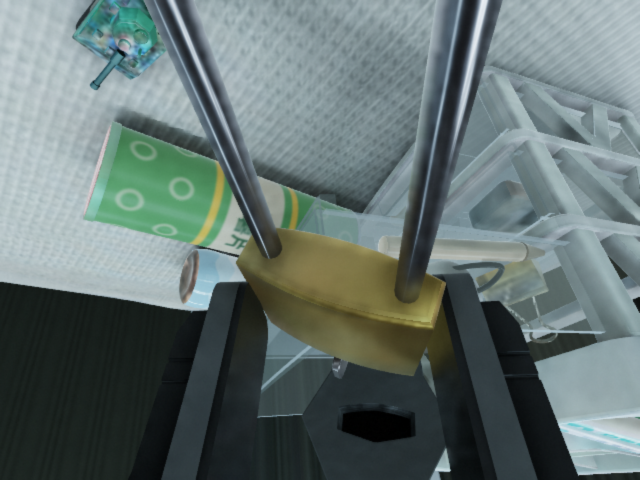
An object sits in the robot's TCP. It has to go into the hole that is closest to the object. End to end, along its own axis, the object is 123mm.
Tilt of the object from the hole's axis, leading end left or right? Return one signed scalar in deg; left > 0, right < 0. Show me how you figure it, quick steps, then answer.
Leading end at (347,355)
50 mm back along its center line: (335,278)
If it were straight, that would be at (328,285)
The difference has a component of 7.2 px right
At about 5.53 px/mm, that's 7.2 / 5.53 = 1.3 mm
Its back end leans asin(1.3 / 50) = 1° that way, so its leading end points left
So: 1
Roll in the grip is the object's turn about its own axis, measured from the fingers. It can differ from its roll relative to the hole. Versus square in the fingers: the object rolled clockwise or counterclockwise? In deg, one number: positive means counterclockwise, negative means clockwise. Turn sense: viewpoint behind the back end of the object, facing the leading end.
-22
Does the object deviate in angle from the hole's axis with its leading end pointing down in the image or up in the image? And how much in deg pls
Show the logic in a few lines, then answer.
Leading end at (347,355)
50 mm back along its center line: (335,278)
If it were straight, that would be at (328,285)
The difference has a component of 6.6 px up in the image
At about 5.08 px/mm, that's 6.6 / 5.08 = 1.3 mm
Its back end leans asin(1.3 / 50) = 1° that way, so its leading end points down in the image
So: Down, 1°
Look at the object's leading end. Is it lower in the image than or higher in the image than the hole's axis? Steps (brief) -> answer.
Leading end at (347,355), hole at (375,422)
Gap along the axis ≈ 114.0 mm
Pushed straight in, it lands at (361,407)
Its miss has a component of 14.9 px up in the image
Scale that way ≈ 2.04 px/mm
Offset = 14.9 / 2.04 = 7.3 mm
So: Higher
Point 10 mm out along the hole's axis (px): (375,420)
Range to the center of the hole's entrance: 22.8 cm
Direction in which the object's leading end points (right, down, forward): [0.10, 0.53, 0.84]
